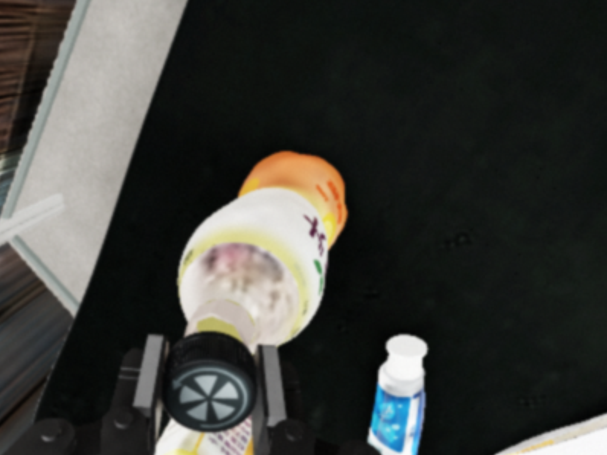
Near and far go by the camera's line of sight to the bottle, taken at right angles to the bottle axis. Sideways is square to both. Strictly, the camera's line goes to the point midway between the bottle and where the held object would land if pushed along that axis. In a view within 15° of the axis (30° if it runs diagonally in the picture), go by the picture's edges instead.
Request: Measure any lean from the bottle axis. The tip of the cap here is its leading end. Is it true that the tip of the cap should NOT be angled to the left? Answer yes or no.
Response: yes
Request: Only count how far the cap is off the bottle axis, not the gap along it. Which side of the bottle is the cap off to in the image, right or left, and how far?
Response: Right, 3 mm
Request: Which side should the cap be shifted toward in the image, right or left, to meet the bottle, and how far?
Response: Left, 3 mm
